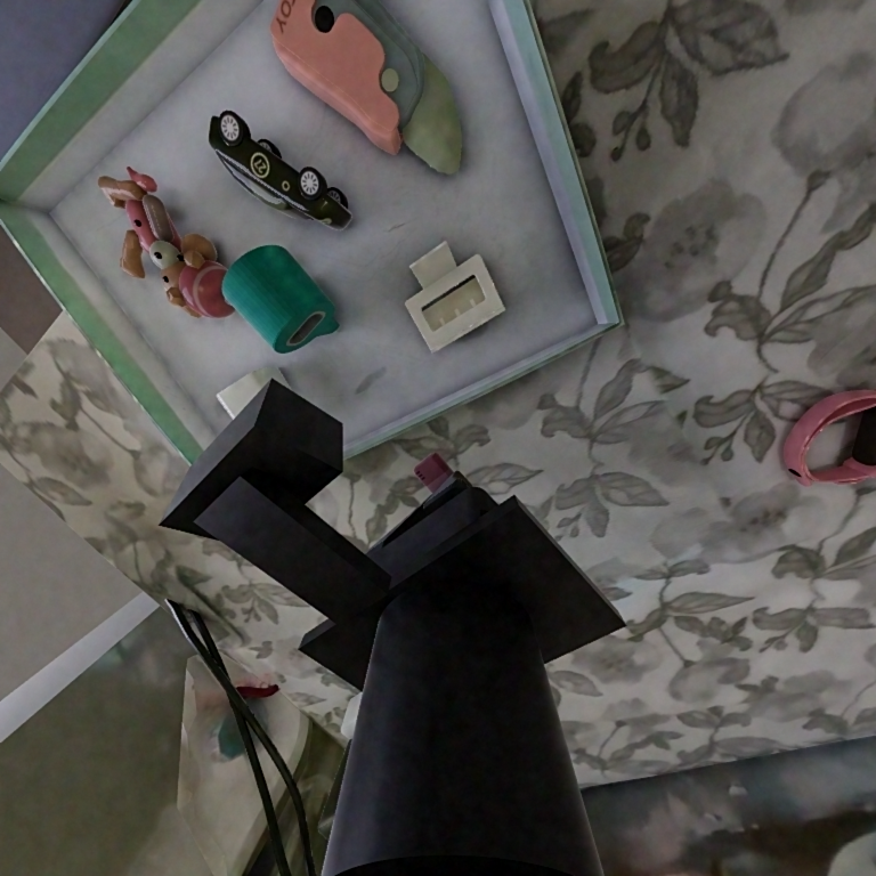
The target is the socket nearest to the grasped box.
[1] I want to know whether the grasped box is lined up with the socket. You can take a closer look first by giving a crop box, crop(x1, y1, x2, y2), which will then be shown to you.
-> crop(220, 280, 480, 540)
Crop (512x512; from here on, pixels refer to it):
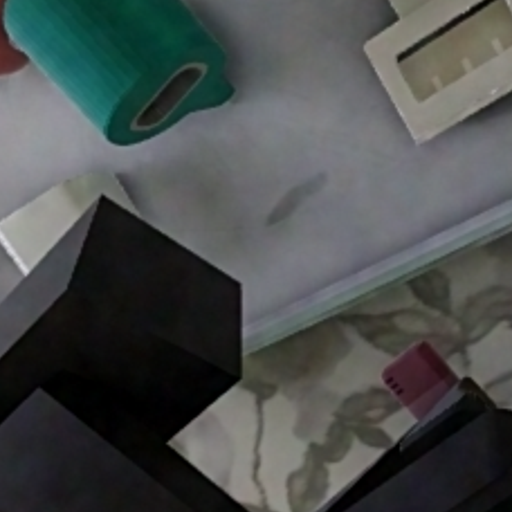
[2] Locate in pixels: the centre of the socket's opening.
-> (169, 97)
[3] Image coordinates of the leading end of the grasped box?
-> (400, 355)
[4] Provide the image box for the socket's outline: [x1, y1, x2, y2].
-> [136, 67, 201, 126]
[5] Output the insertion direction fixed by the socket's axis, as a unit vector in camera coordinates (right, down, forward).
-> [-0.65, -0.74, -0.18]
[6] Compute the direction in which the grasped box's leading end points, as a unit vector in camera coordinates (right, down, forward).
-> [-0.65, -0.75, -0.11]
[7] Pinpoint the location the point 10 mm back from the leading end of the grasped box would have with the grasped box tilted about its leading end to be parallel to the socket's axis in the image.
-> (419, 377)
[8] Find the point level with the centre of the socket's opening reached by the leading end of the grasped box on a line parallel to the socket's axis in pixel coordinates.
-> (178, 108)
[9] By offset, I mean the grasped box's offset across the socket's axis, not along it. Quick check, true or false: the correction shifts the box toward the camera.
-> True
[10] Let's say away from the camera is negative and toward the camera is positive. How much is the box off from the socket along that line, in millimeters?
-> -11.3 mm
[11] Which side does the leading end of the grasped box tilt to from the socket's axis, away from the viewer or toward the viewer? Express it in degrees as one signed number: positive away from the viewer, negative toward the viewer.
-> 4
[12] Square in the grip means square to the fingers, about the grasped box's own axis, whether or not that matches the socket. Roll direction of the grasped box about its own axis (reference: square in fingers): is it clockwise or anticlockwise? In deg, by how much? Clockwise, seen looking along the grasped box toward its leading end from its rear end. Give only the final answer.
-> 1 degree anticlockwise
